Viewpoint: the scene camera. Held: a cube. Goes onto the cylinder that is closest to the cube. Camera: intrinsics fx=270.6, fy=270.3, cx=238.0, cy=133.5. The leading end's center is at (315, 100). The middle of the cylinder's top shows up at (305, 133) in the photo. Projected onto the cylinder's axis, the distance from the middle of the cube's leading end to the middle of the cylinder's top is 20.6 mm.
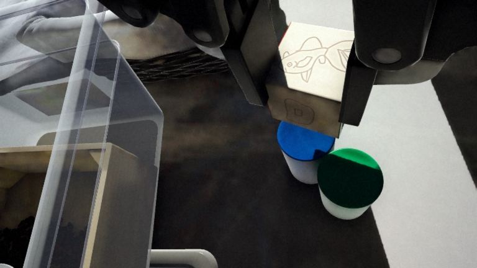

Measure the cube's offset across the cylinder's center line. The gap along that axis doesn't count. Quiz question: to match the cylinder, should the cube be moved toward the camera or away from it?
Toward it

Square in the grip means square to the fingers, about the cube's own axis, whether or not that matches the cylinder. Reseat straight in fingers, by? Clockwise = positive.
-5°

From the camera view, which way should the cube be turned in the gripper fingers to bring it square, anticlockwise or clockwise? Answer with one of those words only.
anticlockwise

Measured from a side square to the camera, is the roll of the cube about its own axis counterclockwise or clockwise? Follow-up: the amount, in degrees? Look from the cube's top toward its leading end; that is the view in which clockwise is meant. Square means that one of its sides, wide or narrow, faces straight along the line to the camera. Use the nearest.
22° clockwise

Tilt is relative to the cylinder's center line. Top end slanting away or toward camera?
away

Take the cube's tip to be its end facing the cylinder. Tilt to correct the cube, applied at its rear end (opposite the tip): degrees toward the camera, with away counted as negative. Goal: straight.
3°

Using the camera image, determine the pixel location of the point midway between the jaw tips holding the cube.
(308, 90)

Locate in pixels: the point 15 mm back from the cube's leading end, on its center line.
(315, 81)

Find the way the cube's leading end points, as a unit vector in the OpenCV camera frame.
[0.26, 0.41, 0.88]

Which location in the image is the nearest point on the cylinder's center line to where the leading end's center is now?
(302, 116)

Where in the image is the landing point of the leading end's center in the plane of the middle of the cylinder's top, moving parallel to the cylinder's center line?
(317, 118)
